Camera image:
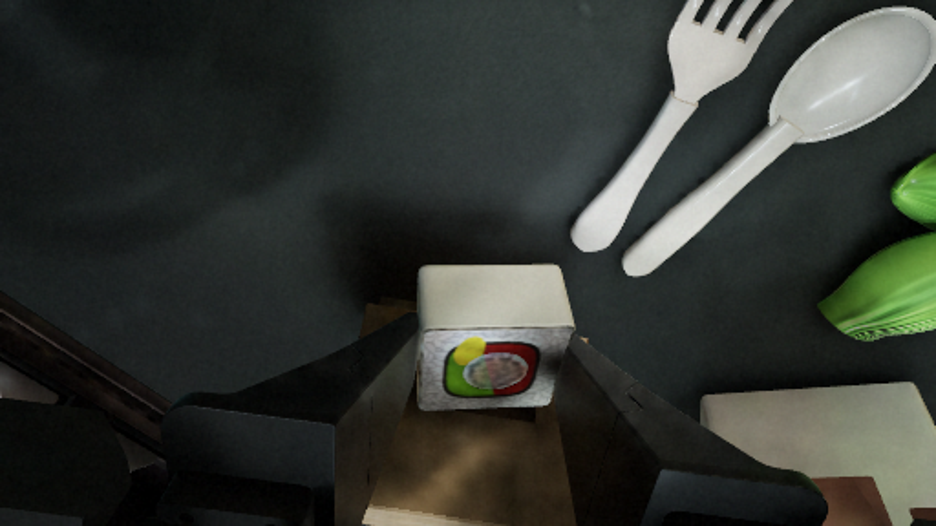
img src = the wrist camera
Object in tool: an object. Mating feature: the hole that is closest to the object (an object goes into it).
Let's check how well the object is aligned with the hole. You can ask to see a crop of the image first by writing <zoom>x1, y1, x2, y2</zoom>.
<zoom>350, 180, 660, 490</zoom>
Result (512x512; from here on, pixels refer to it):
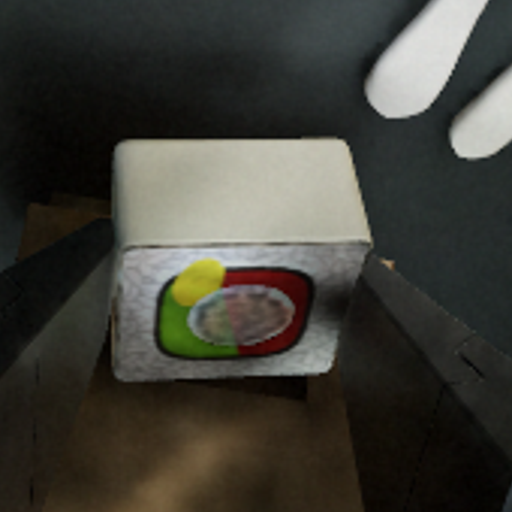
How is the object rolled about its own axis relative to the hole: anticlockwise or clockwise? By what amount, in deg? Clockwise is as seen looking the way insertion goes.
11° anticlockwise
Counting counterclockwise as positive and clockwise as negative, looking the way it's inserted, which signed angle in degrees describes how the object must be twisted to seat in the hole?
-11°
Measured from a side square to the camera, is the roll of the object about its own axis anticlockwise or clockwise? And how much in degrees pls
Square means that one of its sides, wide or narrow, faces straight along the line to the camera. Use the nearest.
13° anticlockwise
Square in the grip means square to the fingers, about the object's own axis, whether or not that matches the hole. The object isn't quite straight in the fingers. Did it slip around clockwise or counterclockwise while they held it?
It slipped around counterclockwise, 10 degrees.
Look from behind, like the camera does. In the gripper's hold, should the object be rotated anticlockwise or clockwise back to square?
It should be rotated clockwise by 10 degrees.
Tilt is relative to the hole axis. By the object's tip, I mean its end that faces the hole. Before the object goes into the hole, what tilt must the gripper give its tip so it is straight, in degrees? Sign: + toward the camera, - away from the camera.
-12°
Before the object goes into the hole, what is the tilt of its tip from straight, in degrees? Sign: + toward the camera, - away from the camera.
+12°
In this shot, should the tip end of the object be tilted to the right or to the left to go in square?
It should be tilted to the left.
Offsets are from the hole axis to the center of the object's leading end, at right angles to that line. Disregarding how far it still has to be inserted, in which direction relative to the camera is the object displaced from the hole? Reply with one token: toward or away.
toward
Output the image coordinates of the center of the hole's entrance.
x=226, y=325
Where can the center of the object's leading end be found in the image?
x=216, y=324
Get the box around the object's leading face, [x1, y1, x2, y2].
[110, 272, 328, 383]
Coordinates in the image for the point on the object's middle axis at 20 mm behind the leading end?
x=227, y=254
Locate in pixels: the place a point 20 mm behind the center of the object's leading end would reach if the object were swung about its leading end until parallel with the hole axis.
x=231, y=280
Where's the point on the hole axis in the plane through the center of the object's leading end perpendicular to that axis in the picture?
x=229, y=315
